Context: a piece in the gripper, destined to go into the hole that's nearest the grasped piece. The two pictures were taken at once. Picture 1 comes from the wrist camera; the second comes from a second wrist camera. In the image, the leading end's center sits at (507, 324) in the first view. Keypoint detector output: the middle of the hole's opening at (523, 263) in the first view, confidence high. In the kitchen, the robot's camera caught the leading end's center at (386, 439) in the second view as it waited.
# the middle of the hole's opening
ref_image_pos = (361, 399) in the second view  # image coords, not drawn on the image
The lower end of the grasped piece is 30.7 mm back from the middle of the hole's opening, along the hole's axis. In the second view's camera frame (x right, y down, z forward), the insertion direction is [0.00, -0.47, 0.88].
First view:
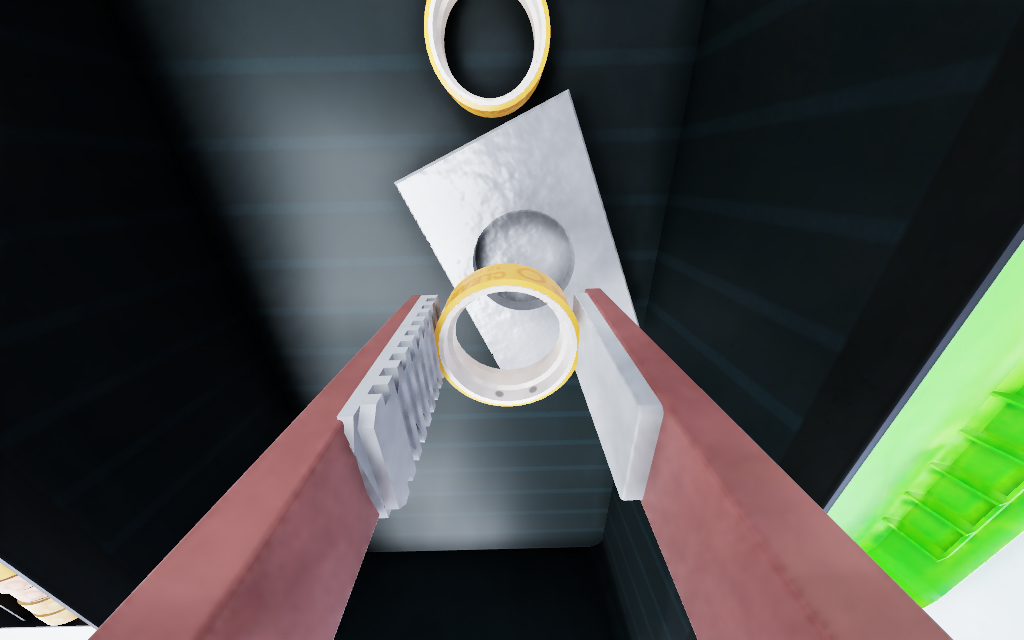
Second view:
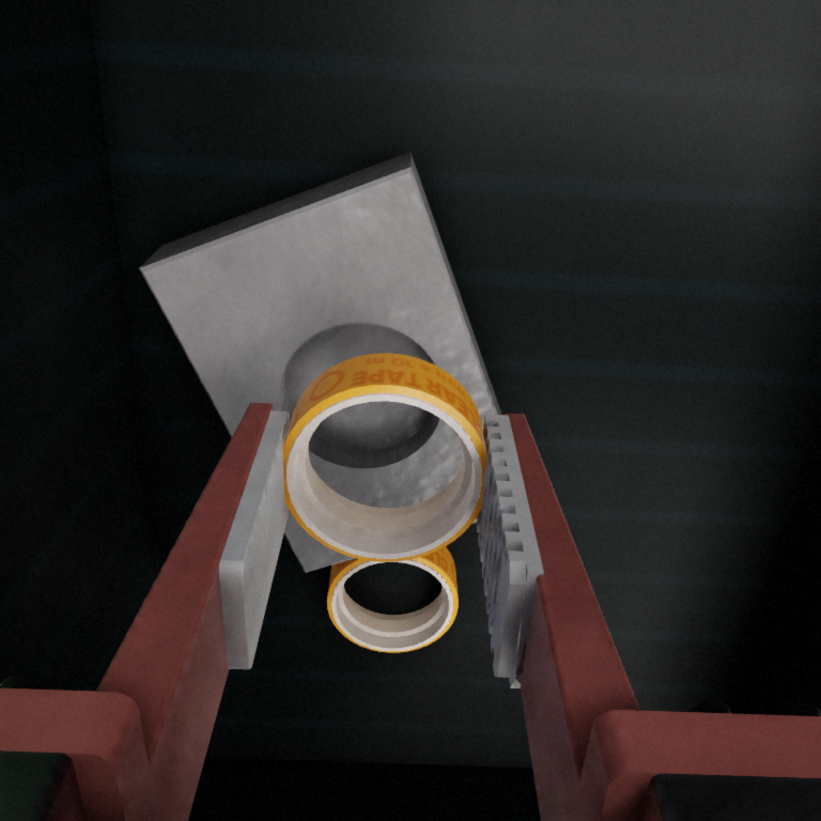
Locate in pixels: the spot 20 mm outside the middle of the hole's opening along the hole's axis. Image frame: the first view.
(527, 282)

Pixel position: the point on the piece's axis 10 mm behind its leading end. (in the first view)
(507, 343)

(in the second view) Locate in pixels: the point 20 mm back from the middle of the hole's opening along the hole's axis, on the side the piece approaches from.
(356, 446)

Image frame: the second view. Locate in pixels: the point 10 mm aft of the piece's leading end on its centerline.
(384, 469)

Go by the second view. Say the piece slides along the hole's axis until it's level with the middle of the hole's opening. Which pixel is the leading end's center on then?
(390, 367)

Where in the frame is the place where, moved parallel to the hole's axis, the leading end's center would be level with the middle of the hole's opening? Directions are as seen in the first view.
(507, 286)

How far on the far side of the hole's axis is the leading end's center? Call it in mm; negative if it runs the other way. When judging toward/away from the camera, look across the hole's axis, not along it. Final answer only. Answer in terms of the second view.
-8.3

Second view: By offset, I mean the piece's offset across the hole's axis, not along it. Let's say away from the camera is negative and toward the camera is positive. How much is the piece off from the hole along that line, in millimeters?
+8.3 mm

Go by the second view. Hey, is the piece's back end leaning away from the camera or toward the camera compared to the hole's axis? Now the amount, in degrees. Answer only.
0 deg

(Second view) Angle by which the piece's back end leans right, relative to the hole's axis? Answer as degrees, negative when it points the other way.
0

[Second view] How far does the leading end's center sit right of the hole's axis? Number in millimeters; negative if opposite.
5.5

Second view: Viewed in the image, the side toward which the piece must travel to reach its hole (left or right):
Left
